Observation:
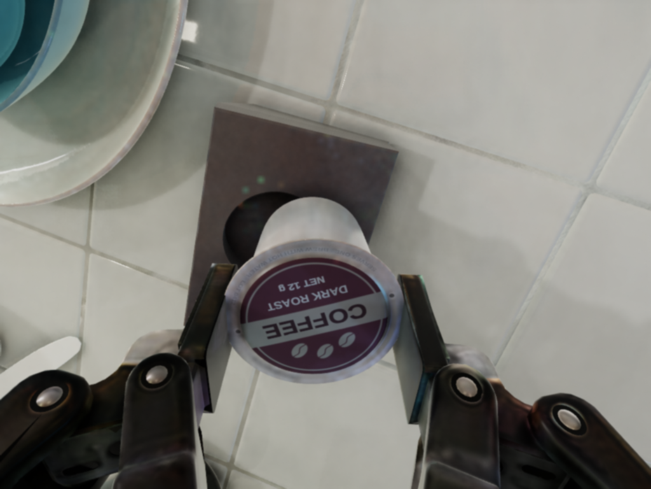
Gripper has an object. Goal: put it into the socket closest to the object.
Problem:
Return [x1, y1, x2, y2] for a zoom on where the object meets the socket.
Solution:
[200, 90, 480, 370]
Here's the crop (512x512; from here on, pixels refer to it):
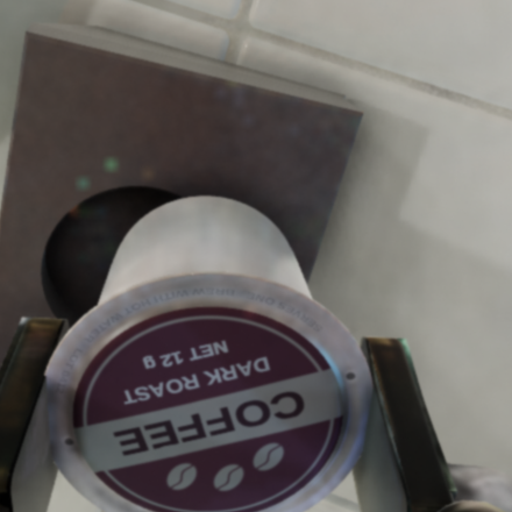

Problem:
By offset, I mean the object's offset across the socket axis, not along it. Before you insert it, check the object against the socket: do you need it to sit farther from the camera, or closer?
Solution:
Farther

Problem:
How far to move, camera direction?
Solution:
0.6 mm away from the camera.

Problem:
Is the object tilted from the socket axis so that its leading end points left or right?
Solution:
right

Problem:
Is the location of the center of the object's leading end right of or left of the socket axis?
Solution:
right

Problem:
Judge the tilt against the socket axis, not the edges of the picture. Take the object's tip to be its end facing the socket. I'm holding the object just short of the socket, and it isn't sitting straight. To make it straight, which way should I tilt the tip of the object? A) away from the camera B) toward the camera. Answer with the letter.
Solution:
A

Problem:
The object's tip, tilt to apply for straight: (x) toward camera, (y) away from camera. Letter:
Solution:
y

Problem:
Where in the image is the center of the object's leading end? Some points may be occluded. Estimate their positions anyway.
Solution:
(204, 277)

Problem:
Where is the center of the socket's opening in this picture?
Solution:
(136, 275)

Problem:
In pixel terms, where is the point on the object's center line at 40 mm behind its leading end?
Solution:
(207, 398)

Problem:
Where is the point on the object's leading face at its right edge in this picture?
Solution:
(294, 266)

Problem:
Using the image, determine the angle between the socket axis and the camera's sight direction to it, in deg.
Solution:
25°

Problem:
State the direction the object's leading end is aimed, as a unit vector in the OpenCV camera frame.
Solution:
[-0.04, -0.48, 0.87]

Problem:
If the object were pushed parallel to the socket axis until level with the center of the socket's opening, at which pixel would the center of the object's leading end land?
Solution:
(200, 260)

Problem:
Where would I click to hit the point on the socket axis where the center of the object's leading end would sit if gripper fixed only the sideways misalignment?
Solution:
(138, 292)

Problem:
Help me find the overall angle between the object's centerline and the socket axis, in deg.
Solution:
7°
